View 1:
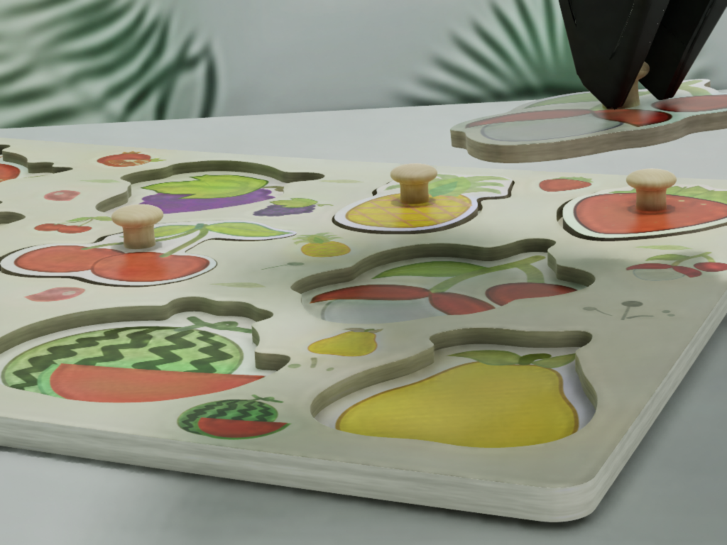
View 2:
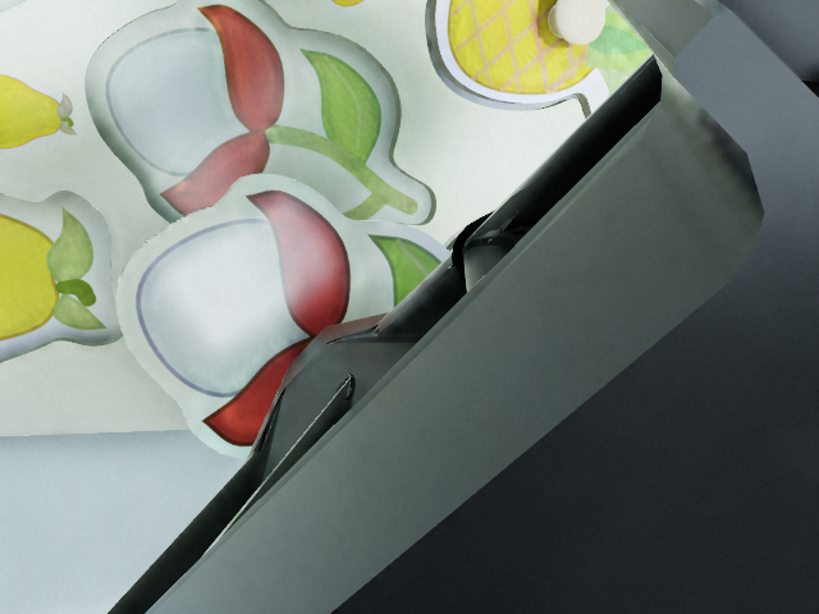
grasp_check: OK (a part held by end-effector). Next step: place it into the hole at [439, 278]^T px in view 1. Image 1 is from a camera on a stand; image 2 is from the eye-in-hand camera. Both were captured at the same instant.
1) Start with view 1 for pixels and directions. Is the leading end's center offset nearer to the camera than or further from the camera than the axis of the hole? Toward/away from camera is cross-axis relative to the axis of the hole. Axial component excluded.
nearer
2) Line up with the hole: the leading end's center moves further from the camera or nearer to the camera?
further
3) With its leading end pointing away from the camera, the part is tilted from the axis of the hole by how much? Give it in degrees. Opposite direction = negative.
-1
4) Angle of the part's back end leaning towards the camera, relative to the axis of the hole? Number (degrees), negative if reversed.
-1
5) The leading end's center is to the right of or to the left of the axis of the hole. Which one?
right
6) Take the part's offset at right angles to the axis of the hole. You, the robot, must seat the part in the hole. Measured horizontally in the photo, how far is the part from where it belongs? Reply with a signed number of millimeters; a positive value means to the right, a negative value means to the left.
+37.0 mm
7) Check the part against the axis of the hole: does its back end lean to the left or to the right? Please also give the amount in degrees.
left, 5 degrees
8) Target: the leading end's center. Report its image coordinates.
[605, 126]
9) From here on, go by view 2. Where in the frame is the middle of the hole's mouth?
[272, 138]
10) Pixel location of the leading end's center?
[329, 343]
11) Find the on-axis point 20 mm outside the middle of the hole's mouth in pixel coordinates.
[295, 136]
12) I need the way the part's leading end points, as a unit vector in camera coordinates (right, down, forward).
[-0.36, -0.09, 0.93]
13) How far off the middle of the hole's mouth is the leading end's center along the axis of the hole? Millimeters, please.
36.4 mm
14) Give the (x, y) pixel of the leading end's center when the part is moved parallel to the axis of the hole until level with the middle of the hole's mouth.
[283, 309]
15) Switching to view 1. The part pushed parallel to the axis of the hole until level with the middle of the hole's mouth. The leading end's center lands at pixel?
[603, 287]
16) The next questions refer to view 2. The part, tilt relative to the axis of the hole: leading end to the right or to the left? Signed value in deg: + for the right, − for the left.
0
